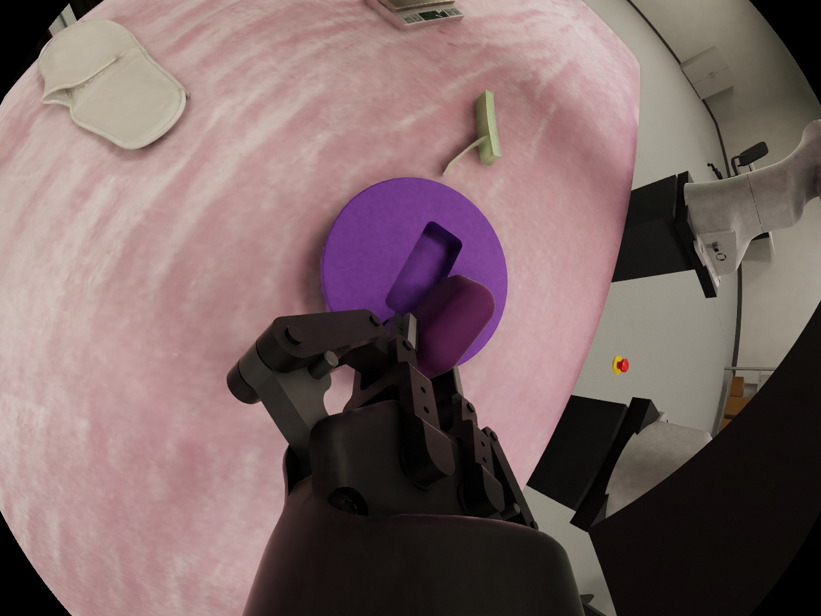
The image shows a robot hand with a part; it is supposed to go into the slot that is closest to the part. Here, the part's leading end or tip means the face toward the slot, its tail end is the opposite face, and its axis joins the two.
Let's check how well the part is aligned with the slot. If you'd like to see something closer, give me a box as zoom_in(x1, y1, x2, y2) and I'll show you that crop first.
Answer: zoom_in(300, 190, 610, 500)
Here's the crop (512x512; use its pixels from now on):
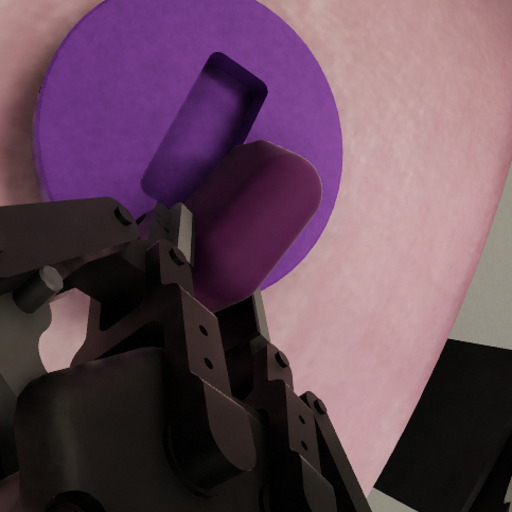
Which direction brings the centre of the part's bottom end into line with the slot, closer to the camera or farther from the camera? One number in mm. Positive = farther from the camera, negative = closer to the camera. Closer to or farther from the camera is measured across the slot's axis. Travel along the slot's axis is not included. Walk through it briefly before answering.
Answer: Leading end at (211, 225), slot at (208, 133)
Gap along the axis ≈ 2.1 mm
Pushed straight in, it lands at (209, 225)
Its miss has a component of 20.8 px closer to the camera
Scale that way ≈ 2.43 px/mm
Offset = 20.8 / 2.43 = 8.6 mm
Final answer: 8.6
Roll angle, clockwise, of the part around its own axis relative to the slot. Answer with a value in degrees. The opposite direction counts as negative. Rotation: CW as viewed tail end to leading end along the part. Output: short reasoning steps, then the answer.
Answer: Across its leading end, its midline runs from (155, 291) to (261, 166)
Matched to the slot, that would run from (172, 303) to (246, 153)
So it's rolled about 14° clockwise
Final answer: 14
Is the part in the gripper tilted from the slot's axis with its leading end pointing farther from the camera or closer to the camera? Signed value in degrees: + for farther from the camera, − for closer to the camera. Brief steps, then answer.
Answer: Leading end at (211, 225)
30 mm back along its center line: (254, 225)
If it were straight, that would be at (249, 224)
The difference has a component of 4.4 px farther from the camera
At about 2.78 px/mm, that's 4.4 / 2.78 = 1.6 mm
Its tail end leans asin(1.6 / 30) = 3° that way, so its leading end points closer to the camera
Final answer: -3
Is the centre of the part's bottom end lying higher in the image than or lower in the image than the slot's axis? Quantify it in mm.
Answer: Lower, 33.8 mm
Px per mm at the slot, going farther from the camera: 2.4
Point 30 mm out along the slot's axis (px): (245, 117)
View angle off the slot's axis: 26°
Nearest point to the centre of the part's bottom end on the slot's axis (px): (210, 132)
